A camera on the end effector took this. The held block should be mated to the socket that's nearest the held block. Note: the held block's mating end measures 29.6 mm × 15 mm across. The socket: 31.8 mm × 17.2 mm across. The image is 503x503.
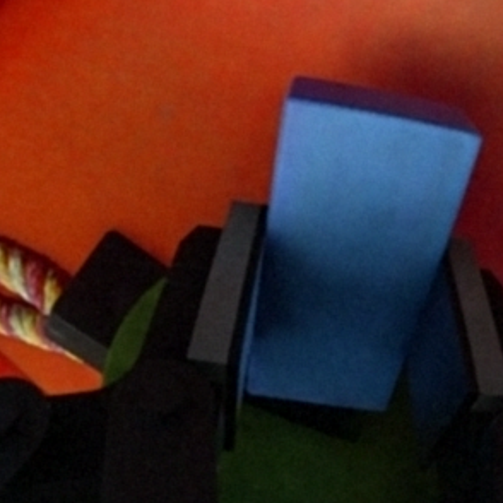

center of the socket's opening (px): (302, 390)
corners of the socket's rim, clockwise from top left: (251, 337), (373, 383), (357, 444), (225, 395)
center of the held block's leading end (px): (316, 380)

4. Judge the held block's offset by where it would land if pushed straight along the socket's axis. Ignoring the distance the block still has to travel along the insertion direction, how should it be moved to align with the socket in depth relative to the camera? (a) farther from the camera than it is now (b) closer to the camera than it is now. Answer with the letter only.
a

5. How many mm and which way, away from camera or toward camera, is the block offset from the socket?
1.8 mm toward the camera.

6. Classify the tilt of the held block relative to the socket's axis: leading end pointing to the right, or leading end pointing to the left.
right

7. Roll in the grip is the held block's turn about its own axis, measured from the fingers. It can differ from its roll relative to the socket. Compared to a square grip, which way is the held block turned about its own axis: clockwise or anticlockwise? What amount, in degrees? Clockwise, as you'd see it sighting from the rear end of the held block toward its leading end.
clockwise, 1.8°

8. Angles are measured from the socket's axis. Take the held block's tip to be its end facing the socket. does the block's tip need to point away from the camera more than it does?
yes
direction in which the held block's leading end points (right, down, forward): [-0.20, 0.78, 0.59]

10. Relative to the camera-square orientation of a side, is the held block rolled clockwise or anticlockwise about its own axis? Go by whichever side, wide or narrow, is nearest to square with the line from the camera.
anticlockwise

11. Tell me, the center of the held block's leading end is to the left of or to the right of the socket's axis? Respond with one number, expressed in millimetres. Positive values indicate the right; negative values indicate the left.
2.0

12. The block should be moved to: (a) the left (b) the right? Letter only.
a

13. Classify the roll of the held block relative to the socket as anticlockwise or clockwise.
anticlockwise

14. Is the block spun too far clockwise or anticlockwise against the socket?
anticlockwise
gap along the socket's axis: 9.5 mm
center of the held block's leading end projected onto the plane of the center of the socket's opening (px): (307, 399)
